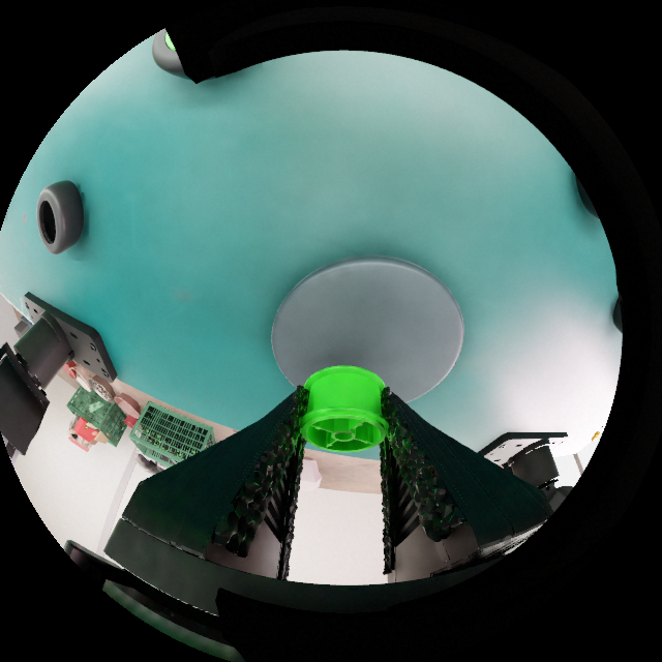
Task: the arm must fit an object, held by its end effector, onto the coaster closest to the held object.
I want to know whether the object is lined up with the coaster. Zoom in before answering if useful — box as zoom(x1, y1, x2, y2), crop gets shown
zoom(150, 130, 490, 470)
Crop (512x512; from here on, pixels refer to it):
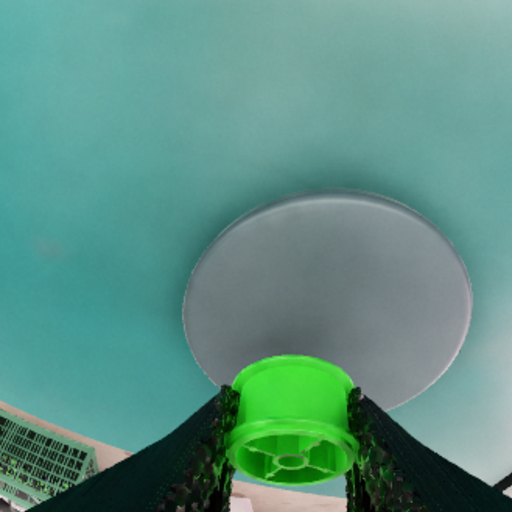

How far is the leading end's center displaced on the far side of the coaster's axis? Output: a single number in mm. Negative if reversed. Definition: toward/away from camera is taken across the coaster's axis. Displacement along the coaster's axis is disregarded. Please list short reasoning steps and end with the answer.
Leading end at x=293, y=393, coaster at x=331, y=344
Gap along the axis ≈ 24.4 mm
Pushed straight on, it lands at x=294, y=334
Its miss has a component of 11.1 px to the near side
Scale that way ≈ 2.2 px/mm
Offset = 11.1 / 2.2 = 5.0 mm
Answer: -5.0

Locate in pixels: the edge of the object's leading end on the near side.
x=289, y=350

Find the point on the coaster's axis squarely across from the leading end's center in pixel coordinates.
x=335, y=402

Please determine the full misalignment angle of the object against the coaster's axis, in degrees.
1
